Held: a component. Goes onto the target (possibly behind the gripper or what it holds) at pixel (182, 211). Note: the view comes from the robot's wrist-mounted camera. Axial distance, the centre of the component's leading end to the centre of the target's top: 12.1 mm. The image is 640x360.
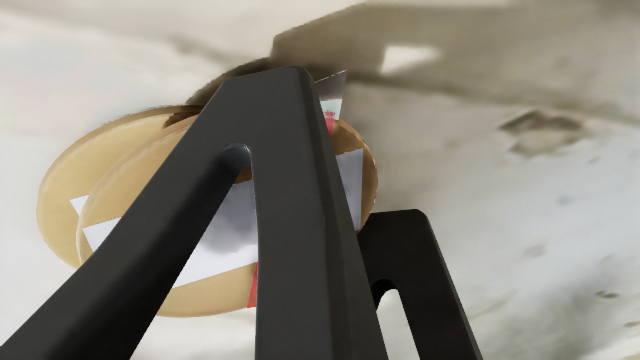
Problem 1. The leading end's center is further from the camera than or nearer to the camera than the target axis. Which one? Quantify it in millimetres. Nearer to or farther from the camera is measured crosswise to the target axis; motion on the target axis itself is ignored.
nearer, 10.7 mm
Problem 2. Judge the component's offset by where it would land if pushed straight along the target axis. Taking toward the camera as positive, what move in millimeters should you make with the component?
-10.7 mm
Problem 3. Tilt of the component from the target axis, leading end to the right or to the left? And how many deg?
left, 6°
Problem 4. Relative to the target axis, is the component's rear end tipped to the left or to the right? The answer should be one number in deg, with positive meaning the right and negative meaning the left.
6
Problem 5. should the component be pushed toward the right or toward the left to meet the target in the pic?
toward the left
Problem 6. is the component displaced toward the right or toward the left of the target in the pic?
toward the right
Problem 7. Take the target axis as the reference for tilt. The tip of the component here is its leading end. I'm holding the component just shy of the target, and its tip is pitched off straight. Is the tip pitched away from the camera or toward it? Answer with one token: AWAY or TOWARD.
AWAY
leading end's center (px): [234, 219]
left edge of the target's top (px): [40, 238]
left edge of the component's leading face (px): [80, 261]
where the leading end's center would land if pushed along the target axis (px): [223, 170]
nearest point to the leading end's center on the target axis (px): [190, 260]
